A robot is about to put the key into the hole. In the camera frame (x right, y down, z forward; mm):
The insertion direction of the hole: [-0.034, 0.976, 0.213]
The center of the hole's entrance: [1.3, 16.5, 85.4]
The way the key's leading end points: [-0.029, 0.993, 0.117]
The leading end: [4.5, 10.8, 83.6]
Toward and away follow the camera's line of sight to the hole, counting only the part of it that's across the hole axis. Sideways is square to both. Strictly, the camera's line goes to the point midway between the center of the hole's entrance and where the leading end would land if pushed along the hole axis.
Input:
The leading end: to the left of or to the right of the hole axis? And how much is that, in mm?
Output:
Right, 3.0 mm
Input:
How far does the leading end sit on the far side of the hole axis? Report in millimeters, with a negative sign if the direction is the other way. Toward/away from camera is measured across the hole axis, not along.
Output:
-0.4
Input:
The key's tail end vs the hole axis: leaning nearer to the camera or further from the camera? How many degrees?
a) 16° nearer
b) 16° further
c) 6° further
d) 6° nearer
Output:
c
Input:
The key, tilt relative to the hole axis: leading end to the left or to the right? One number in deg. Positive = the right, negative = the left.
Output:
+1
